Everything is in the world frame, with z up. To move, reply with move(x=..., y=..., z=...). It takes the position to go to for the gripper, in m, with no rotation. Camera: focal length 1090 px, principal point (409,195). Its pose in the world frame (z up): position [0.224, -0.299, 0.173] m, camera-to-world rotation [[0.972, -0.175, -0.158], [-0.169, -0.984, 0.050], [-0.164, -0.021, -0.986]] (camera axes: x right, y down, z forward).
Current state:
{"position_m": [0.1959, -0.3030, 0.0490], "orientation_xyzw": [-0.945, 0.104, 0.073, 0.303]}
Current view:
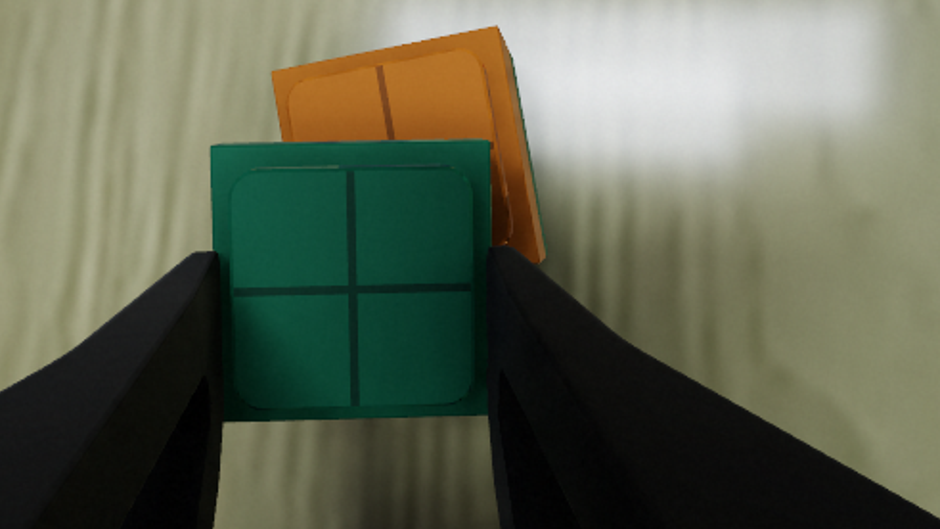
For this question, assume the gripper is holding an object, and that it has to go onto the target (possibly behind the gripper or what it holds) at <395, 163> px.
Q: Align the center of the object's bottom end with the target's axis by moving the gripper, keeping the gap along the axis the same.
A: move(x=0.2017, y=-0.2903, z=0.0490)
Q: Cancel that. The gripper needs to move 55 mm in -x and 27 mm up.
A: move(x=0.1409, y=-0.3030, z=0.0760)
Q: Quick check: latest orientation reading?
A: [-0.945, 0.104, 0.073, 0.303]
